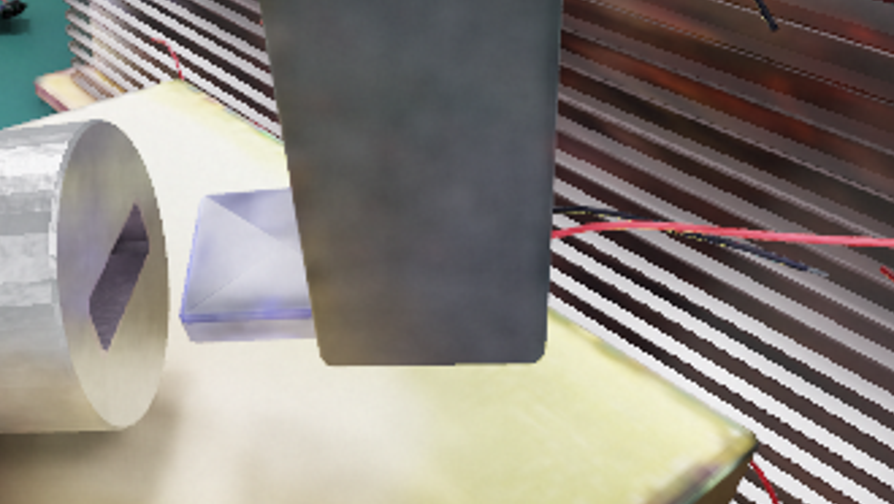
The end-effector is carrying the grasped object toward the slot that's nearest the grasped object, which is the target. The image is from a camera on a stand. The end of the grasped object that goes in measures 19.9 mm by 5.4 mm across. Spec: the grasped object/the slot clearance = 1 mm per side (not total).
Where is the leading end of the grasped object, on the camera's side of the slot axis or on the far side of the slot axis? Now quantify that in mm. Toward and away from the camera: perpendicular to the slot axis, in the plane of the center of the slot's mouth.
2.7 mm to the far side
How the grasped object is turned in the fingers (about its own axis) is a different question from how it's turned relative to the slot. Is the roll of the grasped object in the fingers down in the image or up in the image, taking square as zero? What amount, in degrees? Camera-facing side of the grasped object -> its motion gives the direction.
15 deg down
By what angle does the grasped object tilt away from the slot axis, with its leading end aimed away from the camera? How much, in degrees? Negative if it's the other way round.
0
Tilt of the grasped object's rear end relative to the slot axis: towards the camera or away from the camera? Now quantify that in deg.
0 deg
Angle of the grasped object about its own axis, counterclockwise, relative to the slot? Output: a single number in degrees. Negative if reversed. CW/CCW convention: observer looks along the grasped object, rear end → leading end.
16
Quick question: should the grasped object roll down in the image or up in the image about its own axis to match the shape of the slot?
up
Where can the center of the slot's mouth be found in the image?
(121, 273)
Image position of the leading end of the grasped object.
(193, 265)
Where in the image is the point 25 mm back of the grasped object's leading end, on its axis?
(405, 252)
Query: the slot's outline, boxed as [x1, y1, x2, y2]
[86, 199, 150, 356]
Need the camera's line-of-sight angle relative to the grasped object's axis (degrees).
73
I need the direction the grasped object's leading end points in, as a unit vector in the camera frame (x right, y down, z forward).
[-0.96, 0.06, 0.26]
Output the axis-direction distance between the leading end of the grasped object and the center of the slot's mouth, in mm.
8.2
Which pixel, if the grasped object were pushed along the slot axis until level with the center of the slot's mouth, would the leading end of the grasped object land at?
(129, 270)
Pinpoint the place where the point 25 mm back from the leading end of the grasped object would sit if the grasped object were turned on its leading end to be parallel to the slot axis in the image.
(405, 250)
